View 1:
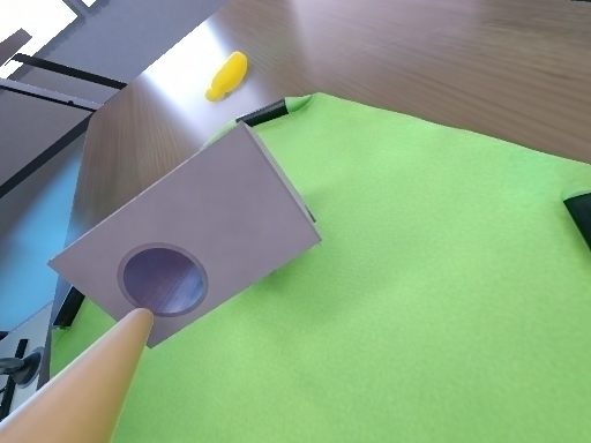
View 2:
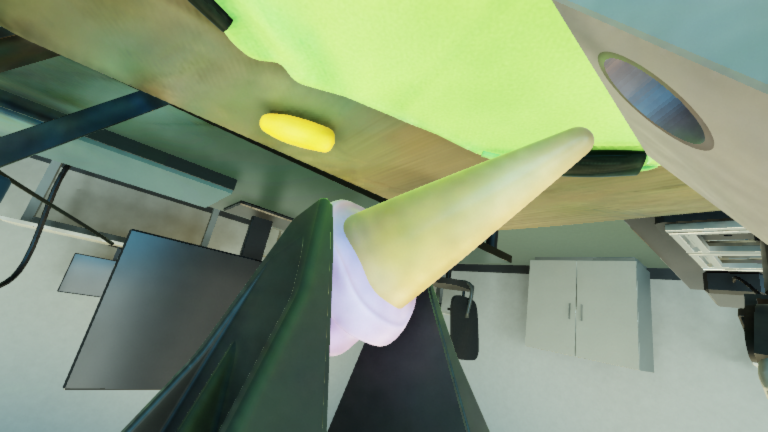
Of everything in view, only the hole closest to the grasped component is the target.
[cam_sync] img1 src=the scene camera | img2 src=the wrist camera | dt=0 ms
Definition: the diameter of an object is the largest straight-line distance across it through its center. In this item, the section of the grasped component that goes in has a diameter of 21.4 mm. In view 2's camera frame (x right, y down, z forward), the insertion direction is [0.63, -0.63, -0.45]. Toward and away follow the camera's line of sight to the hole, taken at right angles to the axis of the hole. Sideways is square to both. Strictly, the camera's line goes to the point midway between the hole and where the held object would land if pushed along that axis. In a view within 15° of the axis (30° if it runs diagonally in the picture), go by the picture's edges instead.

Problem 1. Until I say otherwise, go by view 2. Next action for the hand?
Tilt the grasped component's rear end 10° toward the bottom of the picture and 5° away from the viewer, pivoting on its leading end. Move the grasped component 2.2 mm toward the bottom of the picture. Then guide it straight in.
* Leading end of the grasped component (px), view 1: (146, 311)
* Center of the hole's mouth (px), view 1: (163, 282)
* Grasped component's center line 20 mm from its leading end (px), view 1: (83, 399)
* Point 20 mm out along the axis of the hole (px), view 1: (122, 333)
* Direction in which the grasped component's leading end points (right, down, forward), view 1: [0.01, -0.47, 0.88]
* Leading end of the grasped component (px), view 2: (591, 133)
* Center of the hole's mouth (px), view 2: (650, 101)
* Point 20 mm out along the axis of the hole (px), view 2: (556, 175)
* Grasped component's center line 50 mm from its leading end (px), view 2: (397, 247)
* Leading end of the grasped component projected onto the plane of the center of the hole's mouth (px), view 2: (641, 92)
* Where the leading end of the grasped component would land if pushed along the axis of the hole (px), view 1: (163, 288)
